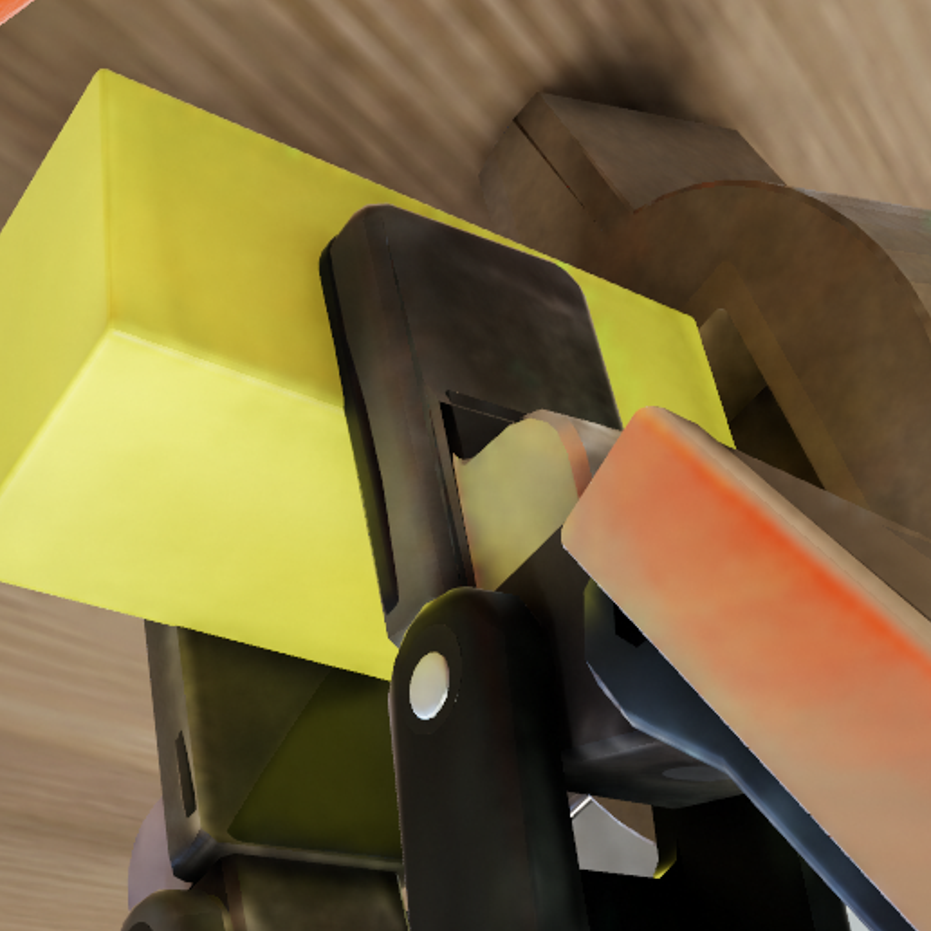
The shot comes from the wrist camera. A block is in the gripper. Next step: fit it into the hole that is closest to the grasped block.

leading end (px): [632, 521]
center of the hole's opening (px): [696, 523]
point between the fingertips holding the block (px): [350, 393]
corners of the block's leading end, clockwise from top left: [695, 310], [772, 553], [568, 733], [518, 495]
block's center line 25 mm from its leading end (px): [407, 447]
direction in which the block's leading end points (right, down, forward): [0.80, 0.25, 0.54]
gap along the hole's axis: 8.9 mm
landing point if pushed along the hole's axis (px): [700, 521]
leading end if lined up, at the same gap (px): [628, 523]

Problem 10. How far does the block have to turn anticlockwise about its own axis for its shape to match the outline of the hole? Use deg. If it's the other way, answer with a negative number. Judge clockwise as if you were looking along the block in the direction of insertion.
-0.9

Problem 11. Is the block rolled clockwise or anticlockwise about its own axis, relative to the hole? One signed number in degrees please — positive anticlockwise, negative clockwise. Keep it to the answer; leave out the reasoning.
0.9

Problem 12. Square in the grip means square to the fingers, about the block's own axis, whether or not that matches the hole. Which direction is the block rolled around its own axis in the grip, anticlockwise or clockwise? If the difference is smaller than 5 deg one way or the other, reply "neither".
neither

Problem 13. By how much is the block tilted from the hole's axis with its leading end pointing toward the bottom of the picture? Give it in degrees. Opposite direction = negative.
14.8

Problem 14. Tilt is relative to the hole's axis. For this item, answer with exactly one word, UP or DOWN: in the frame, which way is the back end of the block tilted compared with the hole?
UP

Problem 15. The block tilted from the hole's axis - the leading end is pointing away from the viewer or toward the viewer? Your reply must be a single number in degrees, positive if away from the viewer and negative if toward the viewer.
-5.2

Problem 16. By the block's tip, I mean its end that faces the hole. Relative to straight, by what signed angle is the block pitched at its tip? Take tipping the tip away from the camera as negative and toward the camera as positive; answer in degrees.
+5.2°
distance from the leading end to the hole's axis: 0.6 mm
